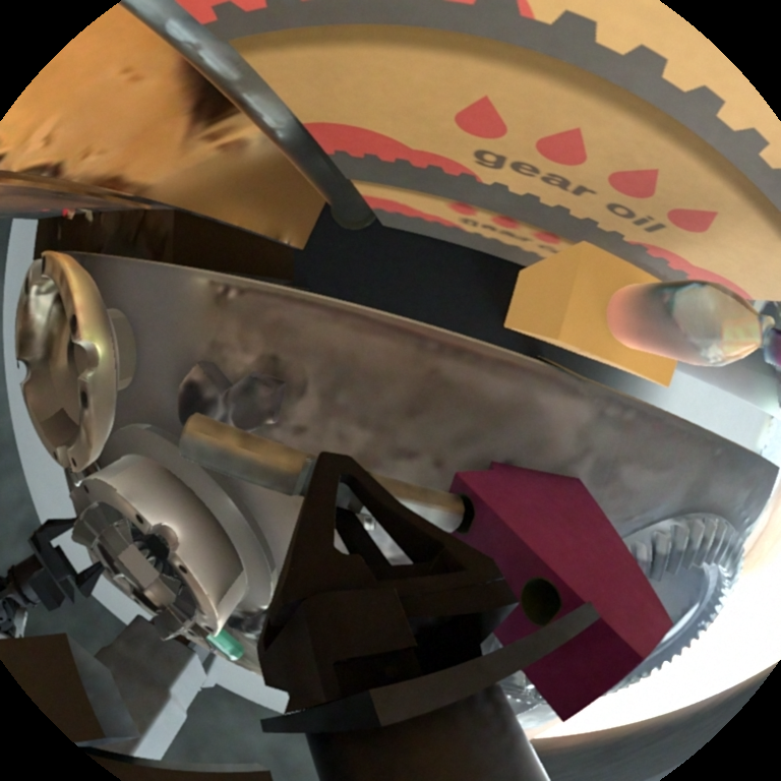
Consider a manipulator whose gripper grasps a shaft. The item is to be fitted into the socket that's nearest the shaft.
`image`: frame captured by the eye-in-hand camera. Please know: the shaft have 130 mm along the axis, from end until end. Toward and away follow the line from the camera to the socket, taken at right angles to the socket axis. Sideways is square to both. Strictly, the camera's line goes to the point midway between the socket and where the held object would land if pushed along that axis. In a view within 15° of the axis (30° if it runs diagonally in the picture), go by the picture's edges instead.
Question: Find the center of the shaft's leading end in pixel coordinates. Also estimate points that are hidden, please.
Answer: (453, 514)
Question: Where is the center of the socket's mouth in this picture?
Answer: (461, 514)
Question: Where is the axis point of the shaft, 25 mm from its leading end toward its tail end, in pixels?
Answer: (411, 504)
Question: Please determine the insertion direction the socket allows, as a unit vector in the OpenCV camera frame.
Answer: [0.91, 0.10, 0.40]
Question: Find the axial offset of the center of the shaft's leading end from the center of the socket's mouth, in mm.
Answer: 4
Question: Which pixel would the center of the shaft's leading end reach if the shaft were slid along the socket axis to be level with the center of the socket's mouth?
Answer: (459, 513)
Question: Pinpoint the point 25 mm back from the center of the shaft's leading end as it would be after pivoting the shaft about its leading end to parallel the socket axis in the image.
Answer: (410, 518)
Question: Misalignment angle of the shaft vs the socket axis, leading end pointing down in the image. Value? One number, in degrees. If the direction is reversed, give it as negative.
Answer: 15
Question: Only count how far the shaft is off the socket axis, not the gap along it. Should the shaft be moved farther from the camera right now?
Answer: No
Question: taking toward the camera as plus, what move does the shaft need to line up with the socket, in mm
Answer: +2 mm
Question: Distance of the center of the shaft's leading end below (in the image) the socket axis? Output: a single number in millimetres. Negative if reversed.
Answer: 0
